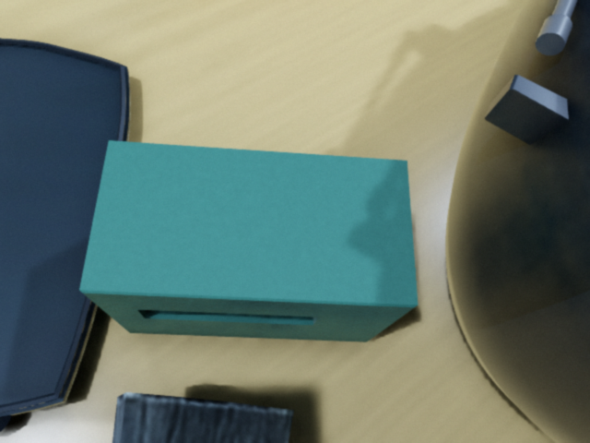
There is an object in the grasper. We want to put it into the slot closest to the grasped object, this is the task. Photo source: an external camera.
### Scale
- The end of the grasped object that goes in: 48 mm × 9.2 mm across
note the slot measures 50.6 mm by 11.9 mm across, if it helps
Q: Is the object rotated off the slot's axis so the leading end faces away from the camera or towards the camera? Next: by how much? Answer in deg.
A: 5° away

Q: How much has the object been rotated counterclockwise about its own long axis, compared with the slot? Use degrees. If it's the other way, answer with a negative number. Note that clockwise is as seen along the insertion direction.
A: -25

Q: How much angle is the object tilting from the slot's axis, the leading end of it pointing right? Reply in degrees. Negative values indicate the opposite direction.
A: 1

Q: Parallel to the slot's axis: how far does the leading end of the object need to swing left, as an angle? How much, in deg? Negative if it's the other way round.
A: 1

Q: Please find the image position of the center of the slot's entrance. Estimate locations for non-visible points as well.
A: (229, 317)

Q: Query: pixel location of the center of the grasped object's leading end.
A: (210, 402)

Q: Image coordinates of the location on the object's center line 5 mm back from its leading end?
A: (208, 422)

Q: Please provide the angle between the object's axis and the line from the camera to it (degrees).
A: 82

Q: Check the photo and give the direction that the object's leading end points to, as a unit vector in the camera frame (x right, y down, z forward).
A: [0.03, -0.88, 0.48]

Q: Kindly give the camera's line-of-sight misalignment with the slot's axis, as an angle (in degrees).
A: 78

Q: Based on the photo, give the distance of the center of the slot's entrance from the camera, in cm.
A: 14.9 cm

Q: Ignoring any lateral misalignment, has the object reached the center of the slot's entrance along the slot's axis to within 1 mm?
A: No

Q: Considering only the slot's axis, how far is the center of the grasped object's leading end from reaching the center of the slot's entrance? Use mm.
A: 23.3 mm

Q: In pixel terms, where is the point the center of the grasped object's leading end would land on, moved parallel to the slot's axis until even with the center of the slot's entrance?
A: (217, 317)

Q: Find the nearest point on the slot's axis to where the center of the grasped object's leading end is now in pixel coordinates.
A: (223, 402)
